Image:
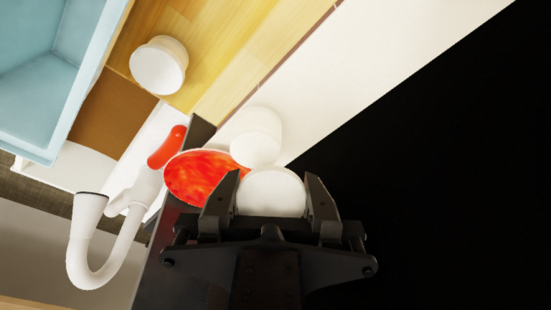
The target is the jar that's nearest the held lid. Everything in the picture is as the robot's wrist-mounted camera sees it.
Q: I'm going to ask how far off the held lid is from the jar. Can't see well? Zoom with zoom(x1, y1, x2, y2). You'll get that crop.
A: zoom(210, 120, 360, 270)
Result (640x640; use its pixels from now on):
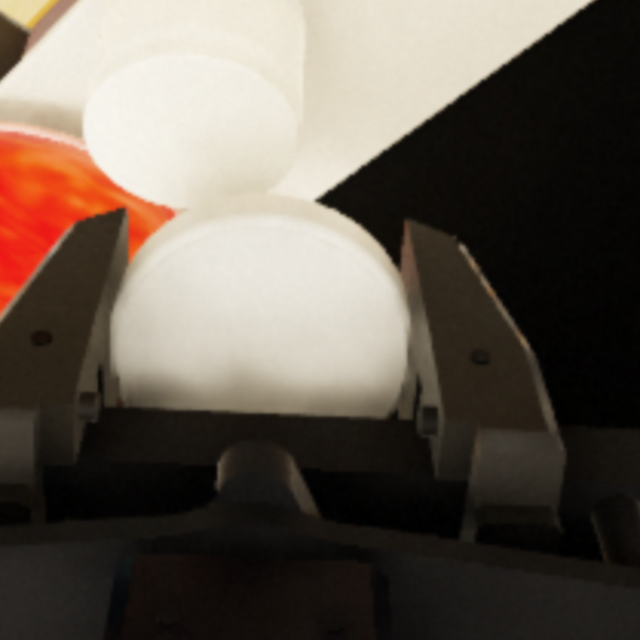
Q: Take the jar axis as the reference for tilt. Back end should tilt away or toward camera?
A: away
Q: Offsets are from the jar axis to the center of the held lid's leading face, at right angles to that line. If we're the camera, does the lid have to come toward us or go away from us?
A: away from us
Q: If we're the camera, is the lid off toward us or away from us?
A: toward us
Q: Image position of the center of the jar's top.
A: (191, 139)
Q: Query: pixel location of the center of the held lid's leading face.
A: (262, 325)
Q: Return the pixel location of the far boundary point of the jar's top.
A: (188, 211)
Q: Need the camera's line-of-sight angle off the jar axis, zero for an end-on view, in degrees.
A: 45
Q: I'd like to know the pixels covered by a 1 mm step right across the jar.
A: 5.6
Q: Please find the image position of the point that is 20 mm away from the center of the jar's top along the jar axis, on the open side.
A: (181, 223)
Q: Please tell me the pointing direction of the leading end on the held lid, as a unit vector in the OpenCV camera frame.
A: [0.01, -0.38, 0.93]
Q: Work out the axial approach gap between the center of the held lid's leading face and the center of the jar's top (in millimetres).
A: 42.3
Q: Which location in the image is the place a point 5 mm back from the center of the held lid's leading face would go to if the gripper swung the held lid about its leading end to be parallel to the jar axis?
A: (260, 353)
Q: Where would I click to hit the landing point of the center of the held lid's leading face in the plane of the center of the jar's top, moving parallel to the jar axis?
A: (271, 131)
